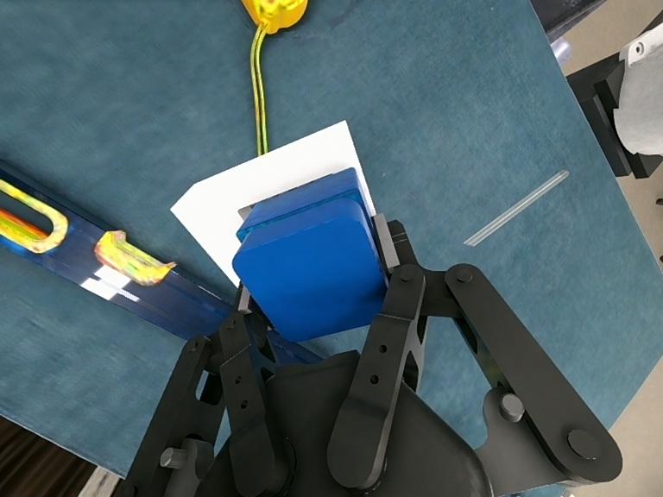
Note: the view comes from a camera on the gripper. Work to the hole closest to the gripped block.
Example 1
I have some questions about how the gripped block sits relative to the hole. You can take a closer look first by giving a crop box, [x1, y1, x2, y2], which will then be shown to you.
[190, 80, 450, 340]
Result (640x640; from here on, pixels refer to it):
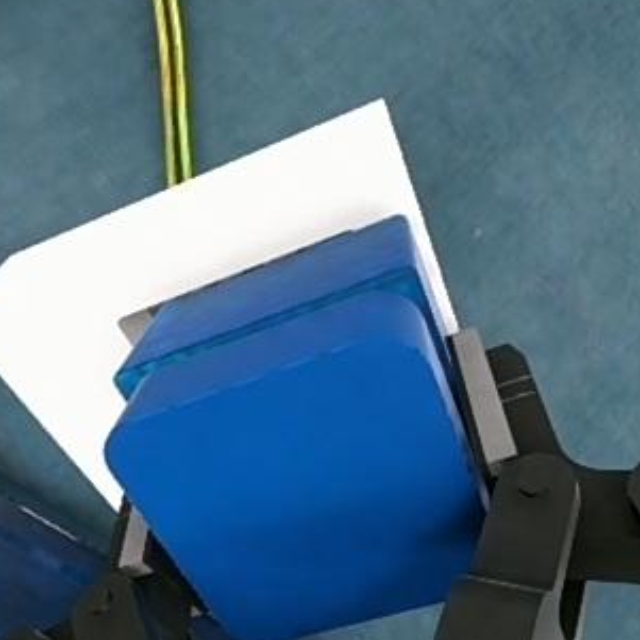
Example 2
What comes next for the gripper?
Swing the gripped block's tail end 3° to the right and 5° further from the camera, pivoting on its leading end. Shift the gripped block 10.9 mm to the left and 5.8 mm further from the camera. Then push it straight in.
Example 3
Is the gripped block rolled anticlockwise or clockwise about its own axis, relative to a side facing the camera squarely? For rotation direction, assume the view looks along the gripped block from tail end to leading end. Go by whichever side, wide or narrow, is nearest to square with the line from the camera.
Anticlockwise
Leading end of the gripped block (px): [328, 374]
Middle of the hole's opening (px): [285, 379]
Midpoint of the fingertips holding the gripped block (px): [322, 413]
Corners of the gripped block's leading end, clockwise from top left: [157, 307], [405, 210], [483, 434], [269, 499]
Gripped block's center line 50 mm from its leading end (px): [313, 501]
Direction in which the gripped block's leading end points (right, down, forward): [0.03, -0.53, 0.85]
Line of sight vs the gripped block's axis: 28°
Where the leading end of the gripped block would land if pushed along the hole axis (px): [328, 363]
